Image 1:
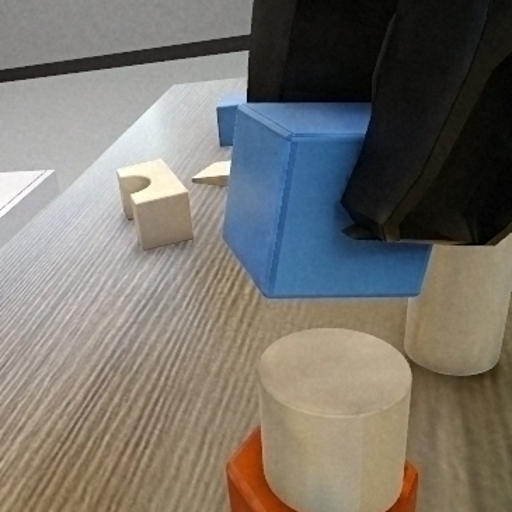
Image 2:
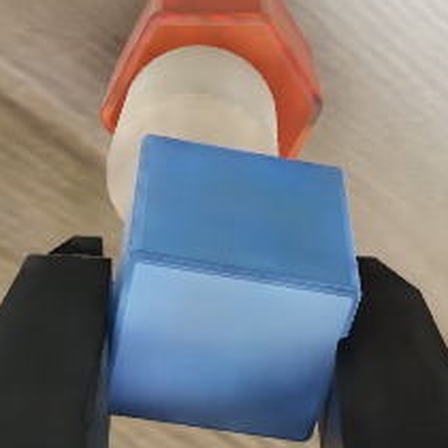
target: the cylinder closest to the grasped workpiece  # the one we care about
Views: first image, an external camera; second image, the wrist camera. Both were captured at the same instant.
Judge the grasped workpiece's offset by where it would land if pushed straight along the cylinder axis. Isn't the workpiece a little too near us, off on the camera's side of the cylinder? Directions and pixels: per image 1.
No
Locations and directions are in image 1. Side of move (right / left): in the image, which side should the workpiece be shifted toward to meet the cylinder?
Right
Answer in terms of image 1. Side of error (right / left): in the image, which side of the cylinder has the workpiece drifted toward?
Left
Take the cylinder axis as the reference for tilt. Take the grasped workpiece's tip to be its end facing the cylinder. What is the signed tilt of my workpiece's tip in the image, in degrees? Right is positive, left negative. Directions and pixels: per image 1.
-10°
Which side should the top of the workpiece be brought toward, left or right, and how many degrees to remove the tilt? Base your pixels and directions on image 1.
Left, 10°
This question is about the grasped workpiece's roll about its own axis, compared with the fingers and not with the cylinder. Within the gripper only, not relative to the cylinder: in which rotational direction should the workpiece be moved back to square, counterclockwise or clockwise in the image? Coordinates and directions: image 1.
Counterclockwise
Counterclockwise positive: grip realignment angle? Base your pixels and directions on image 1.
+9°
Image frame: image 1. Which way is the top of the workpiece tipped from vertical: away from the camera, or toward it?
away
